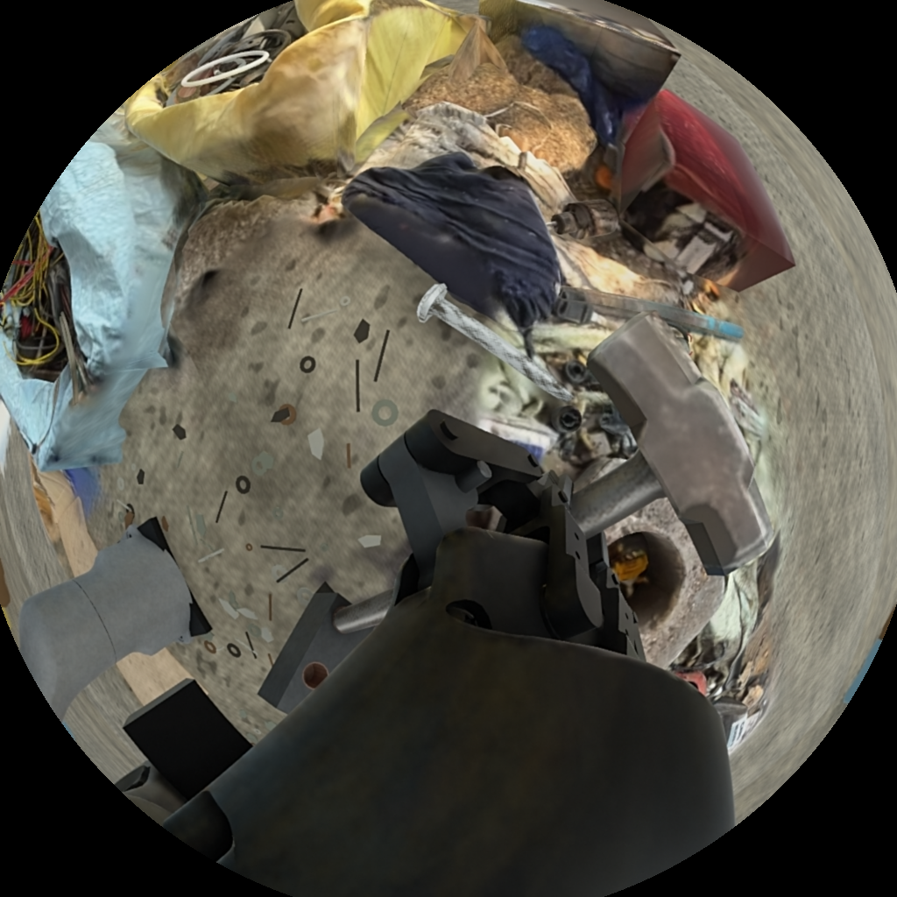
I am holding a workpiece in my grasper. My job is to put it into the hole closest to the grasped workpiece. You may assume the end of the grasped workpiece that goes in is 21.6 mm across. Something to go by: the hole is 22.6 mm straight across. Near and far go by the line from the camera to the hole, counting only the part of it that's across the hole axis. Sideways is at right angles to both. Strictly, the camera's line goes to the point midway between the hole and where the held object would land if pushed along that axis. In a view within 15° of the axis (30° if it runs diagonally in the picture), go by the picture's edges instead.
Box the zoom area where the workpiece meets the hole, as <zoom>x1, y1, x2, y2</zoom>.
<zoom>300, 560, 410, 670</zoom>
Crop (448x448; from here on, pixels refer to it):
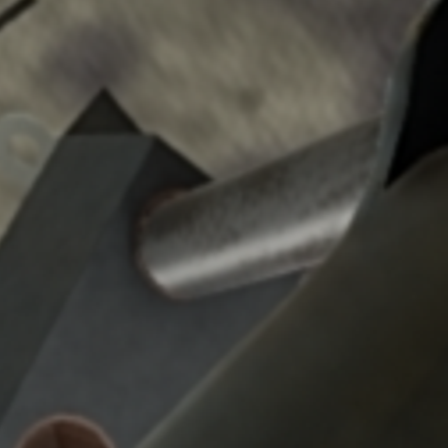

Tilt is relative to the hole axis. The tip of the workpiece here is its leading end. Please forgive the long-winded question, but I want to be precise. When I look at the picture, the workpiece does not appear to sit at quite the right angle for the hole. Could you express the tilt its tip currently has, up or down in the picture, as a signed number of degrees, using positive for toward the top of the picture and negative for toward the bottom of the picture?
-11°

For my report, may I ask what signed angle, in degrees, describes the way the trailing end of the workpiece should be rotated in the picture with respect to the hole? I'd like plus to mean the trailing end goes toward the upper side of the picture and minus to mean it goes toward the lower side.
-11°

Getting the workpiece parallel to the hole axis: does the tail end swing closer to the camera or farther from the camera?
Farther

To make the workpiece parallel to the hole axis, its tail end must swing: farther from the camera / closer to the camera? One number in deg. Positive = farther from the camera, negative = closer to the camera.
5

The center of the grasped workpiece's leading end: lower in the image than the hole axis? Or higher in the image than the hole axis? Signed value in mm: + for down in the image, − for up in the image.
1.3

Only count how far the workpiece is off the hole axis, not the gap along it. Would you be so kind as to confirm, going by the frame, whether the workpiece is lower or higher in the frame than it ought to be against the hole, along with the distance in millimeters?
Lower, 1.3 mm

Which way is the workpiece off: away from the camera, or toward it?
toward

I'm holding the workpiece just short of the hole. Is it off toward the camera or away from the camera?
It's off toward the camera.
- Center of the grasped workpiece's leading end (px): (181, 249)
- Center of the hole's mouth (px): (182, 243)
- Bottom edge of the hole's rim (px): (181, 294)
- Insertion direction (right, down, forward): [-0.77, 0.34, 0.53]
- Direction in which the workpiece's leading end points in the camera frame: [-0.69, 0.54, 0.48]
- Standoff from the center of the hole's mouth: 4.9 mm
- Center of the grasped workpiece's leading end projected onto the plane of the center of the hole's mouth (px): (169, 248)
